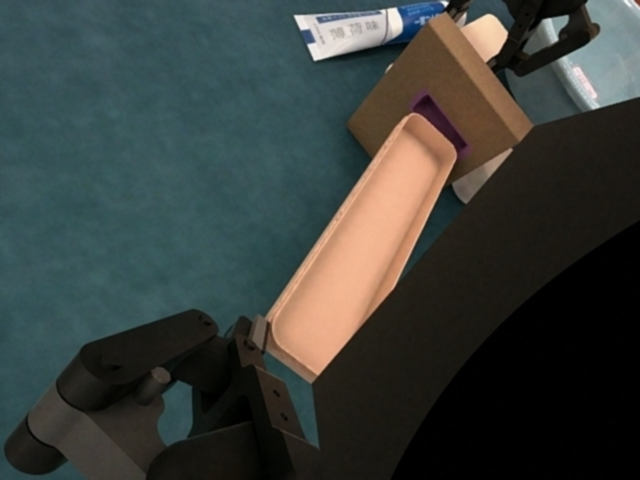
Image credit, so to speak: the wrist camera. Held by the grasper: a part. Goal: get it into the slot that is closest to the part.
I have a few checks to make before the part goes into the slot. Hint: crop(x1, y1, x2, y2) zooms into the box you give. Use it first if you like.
crop(190, 30, 510, 350)
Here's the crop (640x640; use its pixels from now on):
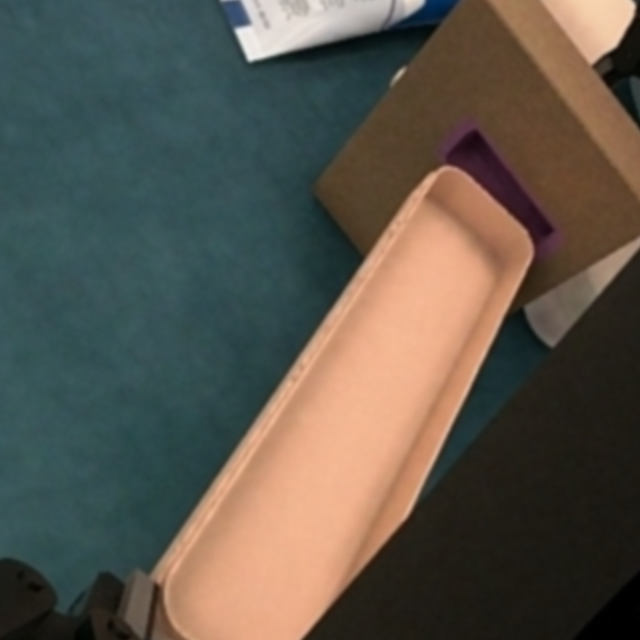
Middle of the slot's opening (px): (498, 194)
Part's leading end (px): (479, 211)
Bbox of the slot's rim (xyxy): [442, 125, 557, 258]
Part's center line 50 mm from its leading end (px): (433, 290)
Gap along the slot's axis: 11.8 mm
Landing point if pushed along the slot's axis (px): (495, 198)
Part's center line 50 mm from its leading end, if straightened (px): (400, 271)

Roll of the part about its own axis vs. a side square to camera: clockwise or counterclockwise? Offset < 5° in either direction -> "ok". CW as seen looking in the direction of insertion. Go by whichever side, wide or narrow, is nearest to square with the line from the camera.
Clockwise

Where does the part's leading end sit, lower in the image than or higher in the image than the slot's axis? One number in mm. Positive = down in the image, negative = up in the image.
0.8

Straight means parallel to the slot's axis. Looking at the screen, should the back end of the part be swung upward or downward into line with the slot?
upward

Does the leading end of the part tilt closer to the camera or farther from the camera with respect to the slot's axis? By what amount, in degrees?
Farther, 6°

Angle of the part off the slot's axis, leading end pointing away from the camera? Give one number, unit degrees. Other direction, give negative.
6

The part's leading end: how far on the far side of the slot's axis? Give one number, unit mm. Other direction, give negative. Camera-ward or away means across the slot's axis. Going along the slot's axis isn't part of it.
2.2
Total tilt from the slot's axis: 16°
